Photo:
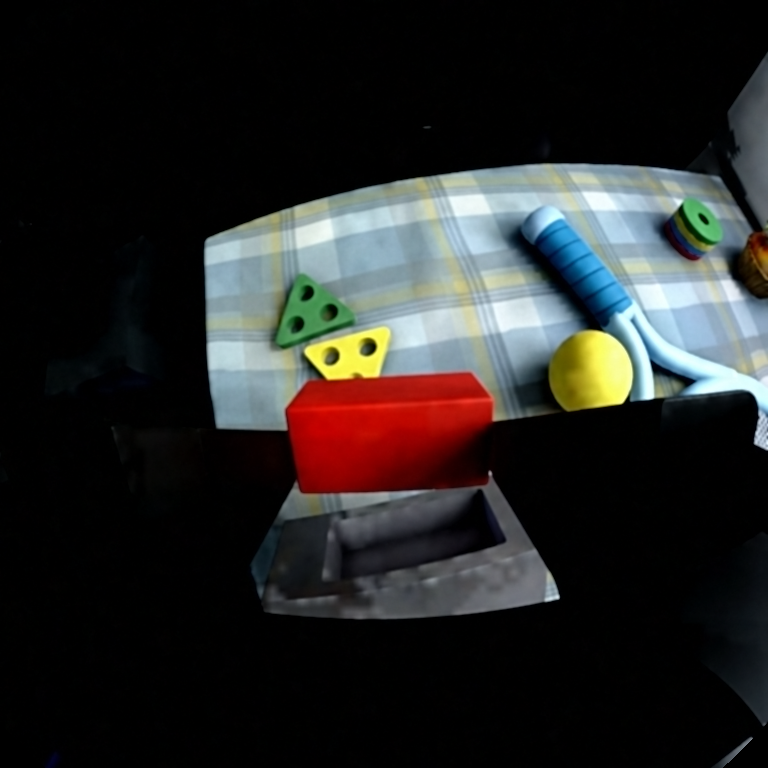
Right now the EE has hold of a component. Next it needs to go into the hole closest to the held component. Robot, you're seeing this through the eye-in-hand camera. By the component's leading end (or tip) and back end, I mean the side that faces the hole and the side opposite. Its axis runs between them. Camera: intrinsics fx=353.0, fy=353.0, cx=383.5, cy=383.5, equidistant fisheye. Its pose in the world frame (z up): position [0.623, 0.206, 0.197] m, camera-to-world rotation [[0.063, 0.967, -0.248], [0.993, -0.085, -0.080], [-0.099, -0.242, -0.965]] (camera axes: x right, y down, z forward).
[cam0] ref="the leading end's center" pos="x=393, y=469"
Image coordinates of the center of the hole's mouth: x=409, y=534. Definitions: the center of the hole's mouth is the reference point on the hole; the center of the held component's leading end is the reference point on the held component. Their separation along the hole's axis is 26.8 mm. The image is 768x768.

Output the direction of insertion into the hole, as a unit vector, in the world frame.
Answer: [0.83, 0.14, -0.53]
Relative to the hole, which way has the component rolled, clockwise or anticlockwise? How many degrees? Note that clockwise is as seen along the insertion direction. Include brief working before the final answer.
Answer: Across its leading end, its midline runs from x=308, y=472 to x=479, y=464
Matched to the hole, that would run from x=307, y=474 to x=478, y=461
So it's rolled about 3° clockwise
So: 3 degrees clockwise
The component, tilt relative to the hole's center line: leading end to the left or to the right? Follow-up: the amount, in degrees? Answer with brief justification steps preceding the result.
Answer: Leading end at x=393, y=469
20 mm back along its center line: x=390, y=415
If it were straight, that would be at x=379, y=417
The difference has a component of 11.3 px to the right
At about 3.16 px/mm, that's 11.3 / 3.16 = 3.6 mm
Its back end leans asin(3.6 / 20) = 10° that way, so its leading end points to the left
So: 10 degrees left
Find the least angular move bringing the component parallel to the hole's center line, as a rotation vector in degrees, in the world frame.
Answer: [5, 1, 9]
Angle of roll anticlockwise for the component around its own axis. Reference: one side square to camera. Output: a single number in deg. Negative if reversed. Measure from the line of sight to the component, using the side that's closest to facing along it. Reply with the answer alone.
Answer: -1
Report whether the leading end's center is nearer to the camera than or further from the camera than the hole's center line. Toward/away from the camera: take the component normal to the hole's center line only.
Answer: further
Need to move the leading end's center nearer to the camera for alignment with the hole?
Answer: yes
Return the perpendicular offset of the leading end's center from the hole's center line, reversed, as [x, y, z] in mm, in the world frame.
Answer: [2.2, -0.3, 3.4]
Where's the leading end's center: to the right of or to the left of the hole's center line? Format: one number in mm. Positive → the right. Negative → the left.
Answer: +0.9
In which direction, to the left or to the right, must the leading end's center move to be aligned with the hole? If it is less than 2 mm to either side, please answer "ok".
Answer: ok
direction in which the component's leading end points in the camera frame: [0.06, 0.95, 0.29]
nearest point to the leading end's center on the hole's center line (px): x=392, y=476
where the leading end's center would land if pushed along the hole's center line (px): x=409, y=527
